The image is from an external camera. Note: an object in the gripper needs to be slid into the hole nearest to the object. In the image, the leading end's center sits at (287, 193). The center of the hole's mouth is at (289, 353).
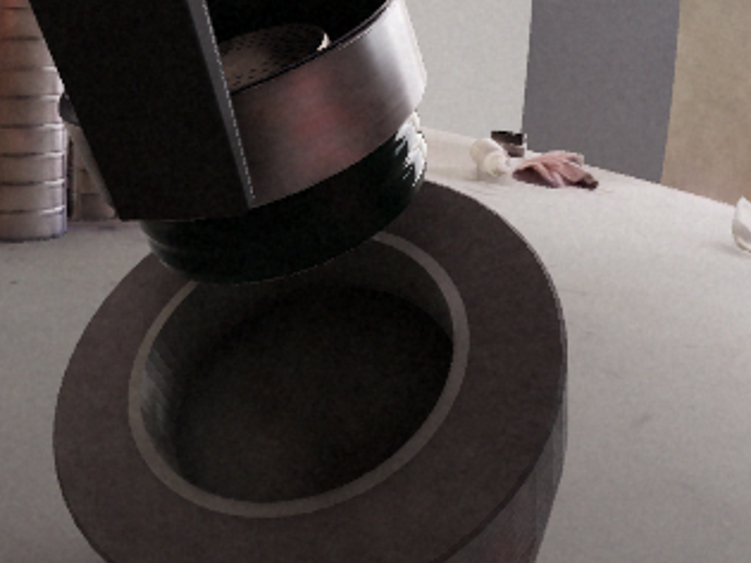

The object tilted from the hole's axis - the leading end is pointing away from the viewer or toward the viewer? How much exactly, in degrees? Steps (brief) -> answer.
If it were straight, the object would be seen about 52° from end-on
It's seen about 62° from end-on
Its rear end leans 62 - 52 = 10° away from the viewer, so its leading end points toward the viewer
Answer: 10° toward
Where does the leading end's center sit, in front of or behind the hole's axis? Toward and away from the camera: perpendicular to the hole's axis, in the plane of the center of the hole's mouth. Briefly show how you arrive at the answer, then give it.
Leading end at (287, 193), hole at (289, 353)
Gap along the axis ≈ 9.7 mm
Pushed straight in, it lands at (300, 226)
Its miss has a component of 111.2 px away from the viewer
Scale that way ≈ 3.51 px/mm
Offset = 111.2 / 3.51 = 31.7 mm
Answer: behind
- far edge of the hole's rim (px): (249, 252)
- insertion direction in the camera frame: [0.37, 0.64, 0.67]
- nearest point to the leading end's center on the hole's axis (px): (273, 321)
